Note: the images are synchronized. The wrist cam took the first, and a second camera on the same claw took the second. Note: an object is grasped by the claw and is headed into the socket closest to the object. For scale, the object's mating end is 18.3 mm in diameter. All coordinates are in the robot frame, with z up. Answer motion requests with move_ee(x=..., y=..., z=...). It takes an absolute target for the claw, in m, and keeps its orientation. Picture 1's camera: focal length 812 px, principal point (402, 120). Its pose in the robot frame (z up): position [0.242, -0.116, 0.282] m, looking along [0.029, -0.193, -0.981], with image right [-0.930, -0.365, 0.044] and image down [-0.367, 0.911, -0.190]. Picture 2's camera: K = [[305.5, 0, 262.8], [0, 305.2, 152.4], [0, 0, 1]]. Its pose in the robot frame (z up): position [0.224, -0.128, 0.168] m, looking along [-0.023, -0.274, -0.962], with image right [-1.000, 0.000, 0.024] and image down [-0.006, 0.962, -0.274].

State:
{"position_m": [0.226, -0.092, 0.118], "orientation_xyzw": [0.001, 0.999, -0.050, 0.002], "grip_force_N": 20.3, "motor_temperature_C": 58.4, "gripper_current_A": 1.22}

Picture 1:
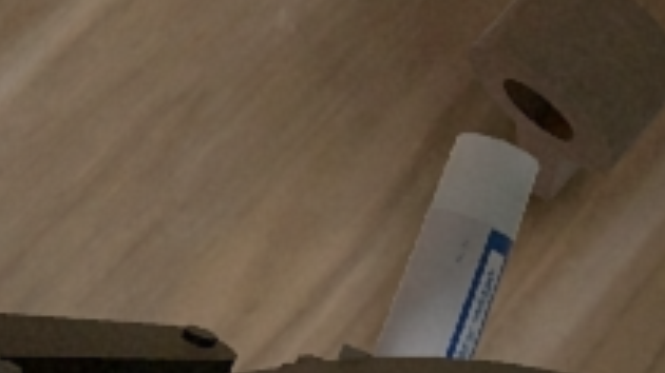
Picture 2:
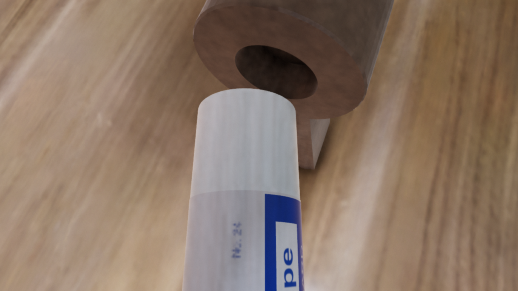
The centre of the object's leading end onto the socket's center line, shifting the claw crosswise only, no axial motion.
move_ee(x=0.225, y=-0.092, z=0.107)
